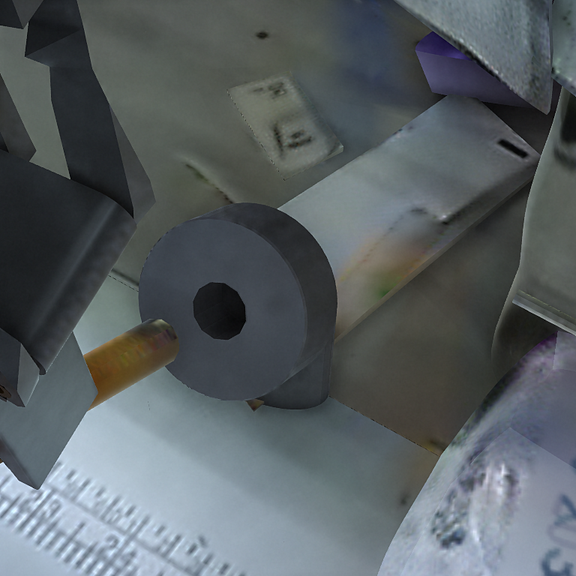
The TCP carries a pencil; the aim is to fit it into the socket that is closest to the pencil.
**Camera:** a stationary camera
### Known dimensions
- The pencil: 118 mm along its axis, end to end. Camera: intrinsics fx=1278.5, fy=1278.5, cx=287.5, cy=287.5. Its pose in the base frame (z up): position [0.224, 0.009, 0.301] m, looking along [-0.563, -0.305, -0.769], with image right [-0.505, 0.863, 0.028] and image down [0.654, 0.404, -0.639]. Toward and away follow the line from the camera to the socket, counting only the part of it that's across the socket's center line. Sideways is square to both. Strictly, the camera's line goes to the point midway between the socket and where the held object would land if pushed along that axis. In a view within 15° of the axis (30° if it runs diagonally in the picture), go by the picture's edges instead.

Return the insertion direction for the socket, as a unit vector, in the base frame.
[-0.86, 0.00, -0.50]
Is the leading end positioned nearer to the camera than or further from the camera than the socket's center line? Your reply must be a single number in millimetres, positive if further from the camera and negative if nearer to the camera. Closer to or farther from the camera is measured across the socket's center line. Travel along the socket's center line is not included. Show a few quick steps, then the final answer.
Leading end at [159, 341], socket at [219, 311]
Gap along the axis ≈ 33.8 mm
Pushed straight in, it lands at [226, 304]
Its miss has a component of 9.2 px nearer to the camera
Scale that way ≈ 3.27 px/mm
Offset = 9.2 / 3.27 = 2.8 mm
So: -2.8
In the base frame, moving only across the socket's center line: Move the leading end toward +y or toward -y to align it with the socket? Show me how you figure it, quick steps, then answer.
Move toward the bottom of the picture ≈ 0.7 mm, along [0.32, 0.77, -0.55]
Move further from the camera ≈ 2.8 mm, along [0.39, -0.64, -0.66]
y: 0.7 × 0.77 + 2.8 × -0.64 = -1.3 mm
So: -y
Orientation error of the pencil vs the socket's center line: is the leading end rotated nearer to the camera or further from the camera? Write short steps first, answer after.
If it were straight, the pencil would be seen about 35° from end-on
It's seen about 31° from end-on
Its back end leans 35 - 31 = 4° nearer to the camera, so its leading end points further from the camera
So: further
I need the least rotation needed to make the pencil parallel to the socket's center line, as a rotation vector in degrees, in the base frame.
[2, 3, -3]
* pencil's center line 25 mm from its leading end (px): [108, 370]
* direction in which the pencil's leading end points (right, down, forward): [0.35, -0.21, 0.91]
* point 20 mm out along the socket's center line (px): [181, 332]
